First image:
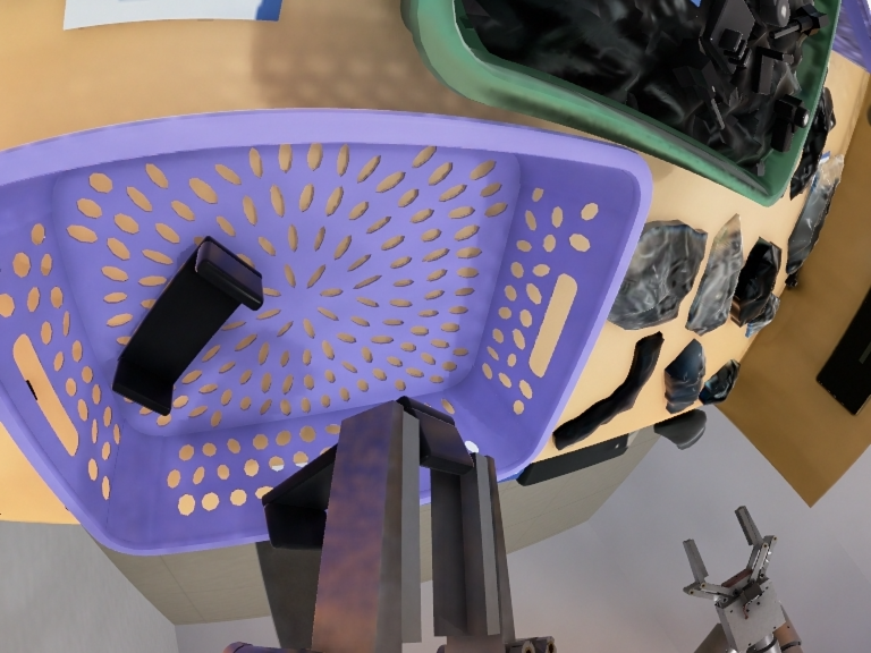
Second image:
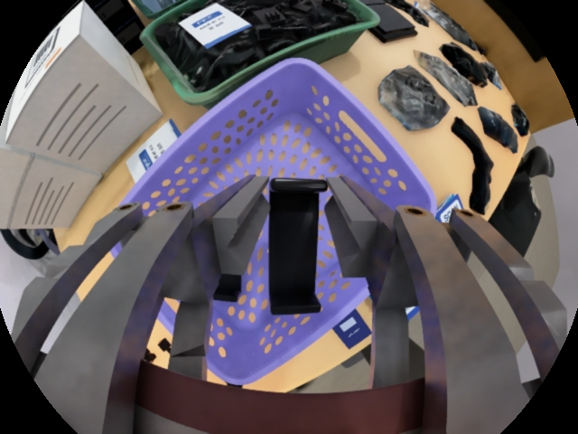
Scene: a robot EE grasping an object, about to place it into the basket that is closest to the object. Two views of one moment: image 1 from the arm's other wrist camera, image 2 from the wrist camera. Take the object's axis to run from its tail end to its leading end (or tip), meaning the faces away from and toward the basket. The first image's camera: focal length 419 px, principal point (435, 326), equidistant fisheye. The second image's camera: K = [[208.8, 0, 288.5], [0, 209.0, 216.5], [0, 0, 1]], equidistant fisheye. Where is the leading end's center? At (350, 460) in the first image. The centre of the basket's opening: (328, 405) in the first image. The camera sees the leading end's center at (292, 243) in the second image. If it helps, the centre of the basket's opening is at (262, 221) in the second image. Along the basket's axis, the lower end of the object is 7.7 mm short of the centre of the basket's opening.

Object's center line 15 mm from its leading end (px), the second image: (296, 249)
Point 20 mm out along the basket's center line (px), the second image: (258, 221)
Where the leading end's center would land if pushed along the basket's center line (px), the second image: (292, 242)
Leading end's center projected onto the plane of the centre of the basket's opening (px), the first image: (345, 444)
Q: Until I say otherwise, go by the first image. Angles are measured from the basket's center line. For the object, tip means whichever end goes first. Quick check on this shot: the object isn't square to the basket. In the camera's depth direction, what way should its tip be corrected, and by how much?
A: Away from the camera, 8°
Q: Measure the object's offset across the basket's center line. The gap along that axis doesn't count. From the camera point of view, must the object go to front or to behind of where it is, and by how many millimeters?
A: To front, 23.5 mm
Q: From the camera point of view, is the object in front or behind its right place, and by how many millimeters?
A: Behind, 23.5 mm
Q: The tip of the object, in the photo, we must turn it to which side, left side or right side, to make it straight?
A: left
